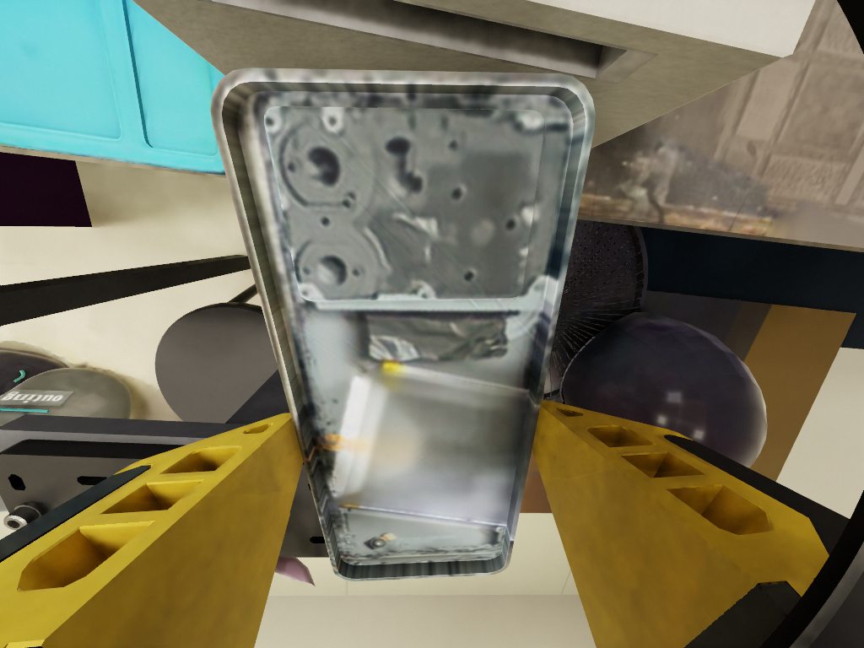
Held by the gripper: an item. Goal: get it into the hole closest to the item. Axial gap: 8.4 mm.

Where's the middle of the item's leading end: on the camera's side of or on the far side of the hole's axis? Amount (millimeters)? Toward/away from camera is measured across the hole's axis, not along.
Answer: camera's side, 0.2 mm

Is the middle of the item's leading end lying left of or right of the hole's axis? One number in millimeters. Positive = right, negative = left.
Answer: -0.2

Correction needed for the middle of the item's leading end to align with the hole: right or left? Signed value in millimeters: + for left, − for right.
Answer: -0.2

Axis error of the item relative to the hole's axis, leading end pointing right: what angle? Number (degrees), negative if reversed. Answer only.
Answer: -8

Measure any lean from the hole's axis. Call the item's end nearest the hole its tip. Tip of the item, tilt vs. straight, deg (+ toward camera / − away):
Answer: 5°

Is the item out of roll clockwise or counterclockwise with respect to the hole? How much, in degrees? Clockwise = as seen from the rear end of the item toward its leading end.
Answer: 0°

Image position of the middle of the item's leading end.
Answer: (409, 77)

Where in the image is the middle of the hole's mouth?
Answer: (415, 25)

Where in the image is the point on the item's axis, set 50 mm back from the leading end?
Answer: (415, 311)

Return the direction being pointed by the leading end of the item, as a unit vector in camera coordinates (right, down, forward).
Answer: [0.00, -0.91, -0.41]

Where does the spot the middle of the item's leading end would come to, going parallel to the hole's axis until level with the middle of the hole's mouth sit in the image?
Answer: (414, 24)

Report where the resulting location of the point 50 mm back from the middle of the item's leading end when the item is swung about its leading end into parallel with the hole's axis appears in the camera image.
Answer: (388, 315)
